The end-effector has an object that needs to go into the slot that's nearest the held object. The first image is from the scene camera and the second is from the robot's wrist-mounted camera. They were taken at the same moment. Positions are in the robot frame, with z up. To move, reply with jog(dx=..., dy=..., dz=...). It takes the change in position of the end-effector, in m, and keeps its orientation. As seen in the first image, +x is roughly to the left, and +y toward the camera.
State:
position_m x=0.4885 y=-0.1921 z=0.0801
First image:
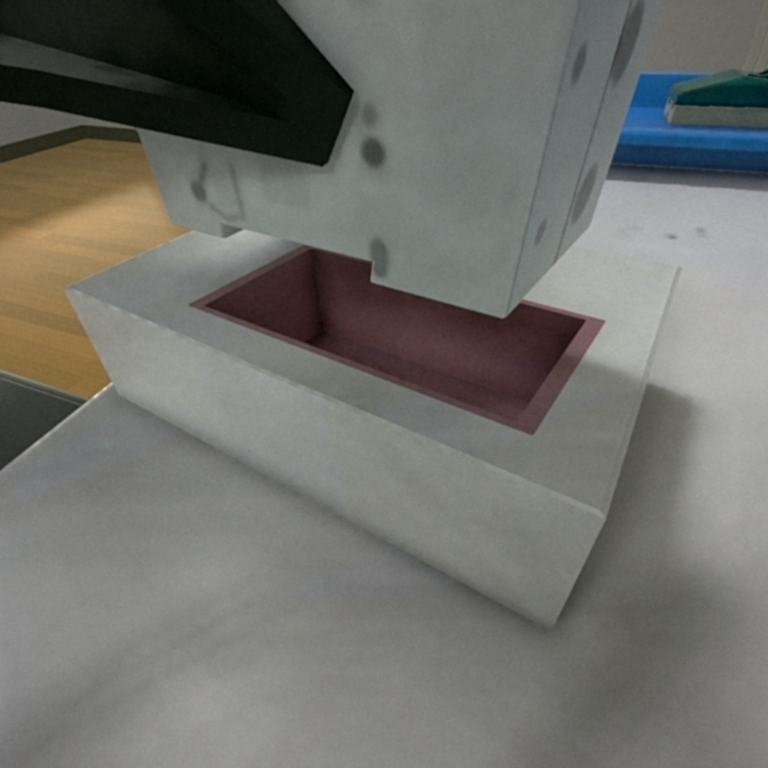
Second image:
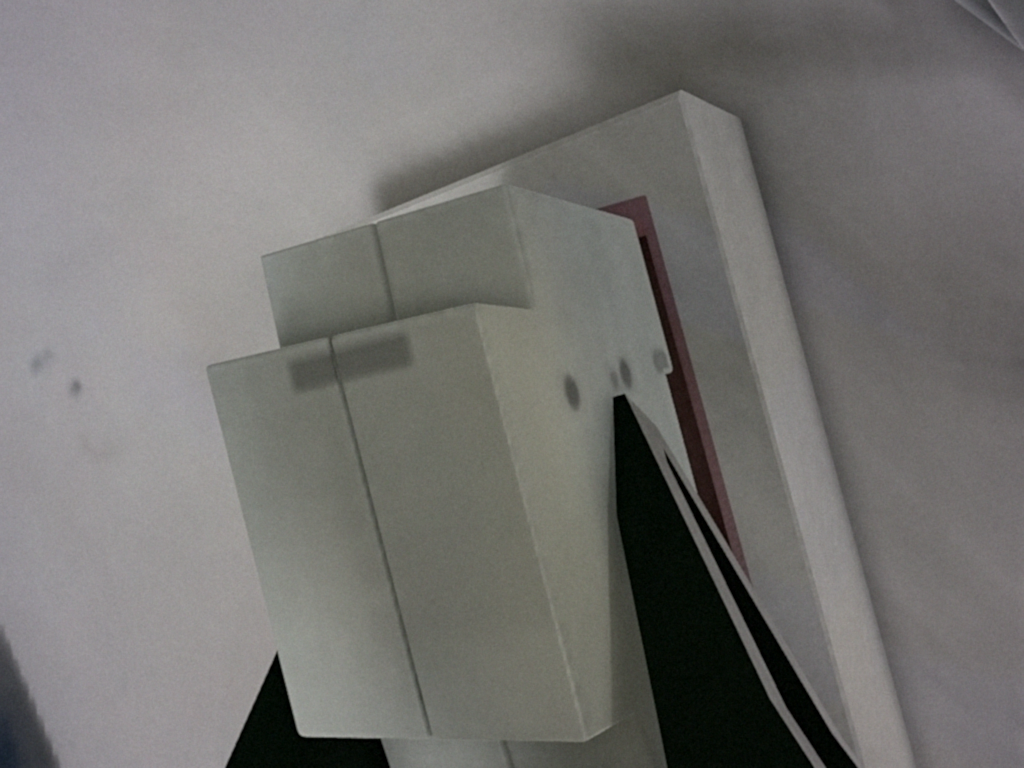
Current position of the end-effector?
x=0.4885 y=-0.1921 z=0.0801

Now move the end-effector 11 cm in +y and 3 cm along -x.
jog(dx=-0.0300, dy=0.1100, dz=0.0000)
